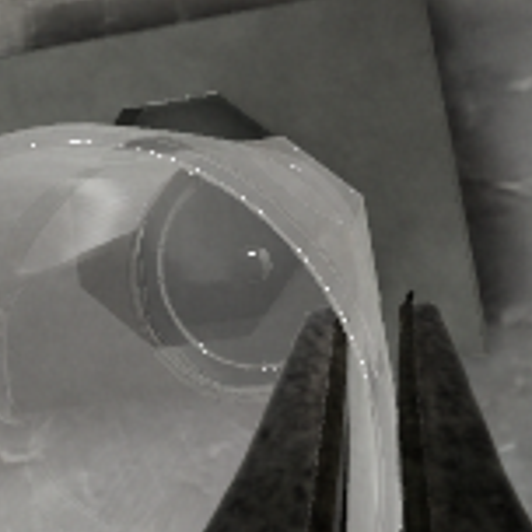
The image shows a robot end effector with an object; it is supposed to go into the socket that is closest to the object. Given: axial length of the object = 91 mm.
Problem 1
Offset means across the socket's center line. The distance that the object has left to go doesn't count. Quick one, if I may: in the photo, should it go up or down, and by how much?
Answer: Up, 10.5 mm
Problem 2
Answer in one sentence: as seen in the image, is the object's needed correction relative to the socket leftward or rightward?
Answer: Its needed correction is leftward.
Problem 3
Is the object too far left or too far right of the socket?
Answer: right
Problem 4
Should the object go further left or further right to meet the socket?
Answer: left
